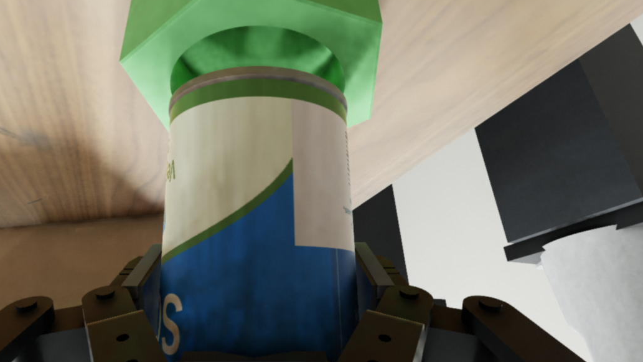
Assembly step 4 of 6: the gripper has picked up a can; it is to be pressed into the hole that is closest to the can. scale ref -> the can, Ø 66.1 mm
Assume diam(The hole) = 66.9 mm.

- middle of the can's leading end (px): x=258, y=113
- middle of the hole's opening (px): x=257, y=94
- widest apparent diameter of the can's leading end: 178 px
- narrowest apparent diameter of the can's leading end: 79 px
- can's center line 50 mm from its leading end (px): x=258, y=245
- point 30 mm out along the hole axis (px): x=257, y=161
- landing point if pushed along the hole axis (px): x=257, y=94
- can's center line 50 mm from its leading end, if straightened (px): x=258, y=239
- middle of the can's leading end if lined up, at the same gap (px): x=257, y=113
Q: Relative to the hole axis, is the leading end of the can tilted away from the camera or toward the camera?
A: toward
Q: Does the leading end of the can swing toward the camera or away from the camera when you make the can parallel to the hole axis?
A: away
